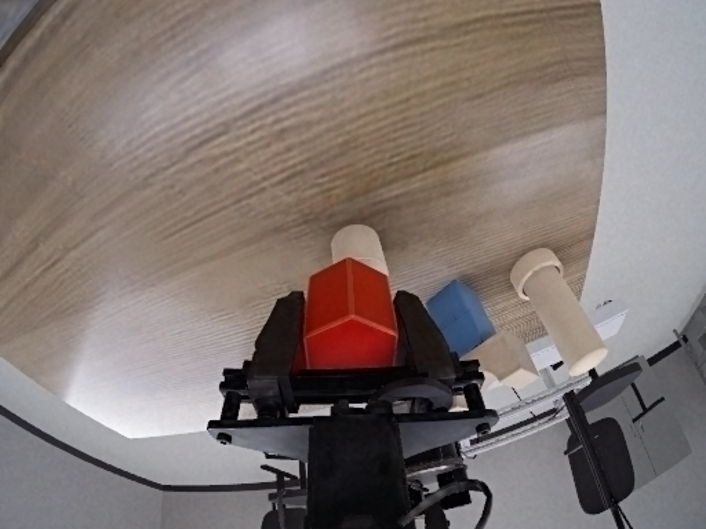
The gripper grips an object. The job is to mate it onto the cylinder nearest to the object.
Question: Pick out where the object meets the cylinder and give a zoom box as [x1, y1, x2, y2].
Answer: [220, 210, 410, 400]
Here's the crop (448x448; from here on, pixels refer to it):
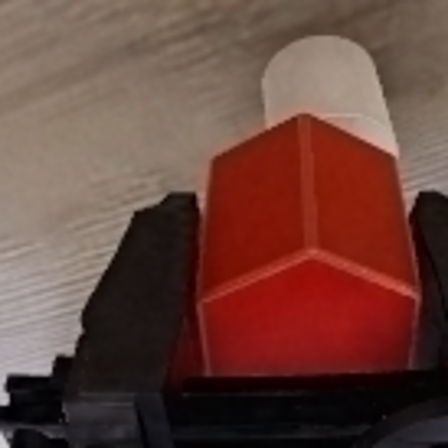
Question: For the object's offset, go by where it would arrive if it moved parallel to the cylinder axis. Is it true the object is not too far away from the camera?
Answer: Yes
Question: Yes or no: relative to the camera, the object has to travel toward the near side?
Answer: No
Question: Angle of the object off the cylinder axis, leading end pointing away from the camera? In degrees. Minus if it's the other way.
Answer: 7
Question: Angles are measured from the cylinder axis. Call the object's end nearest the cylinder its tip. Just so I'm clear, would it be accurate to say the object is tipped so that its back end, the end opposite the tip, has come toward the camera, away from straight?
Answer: Yes
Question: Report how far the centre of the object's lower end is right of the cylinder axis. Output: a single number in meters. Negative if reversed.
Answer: -0.008
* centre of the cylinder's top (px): (335, 163)
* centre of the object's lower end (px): (303, 196)
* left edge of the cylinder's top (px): (271, 174)
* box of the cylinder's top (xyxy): [271, 115, 398, 206]
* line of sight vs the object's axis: 40°
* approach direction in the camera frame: [-0.12, -0.67, 0.73]
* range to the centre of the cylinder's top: 17.9 cm
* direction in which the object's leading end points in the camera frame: [-0.04, -0.58, 0.81]
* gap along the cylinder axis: 0.011 m
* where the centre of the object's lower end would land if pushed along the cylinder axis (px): (298, 161)
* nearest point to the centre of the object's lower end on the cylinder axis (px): (342, 197)
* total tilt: 8°
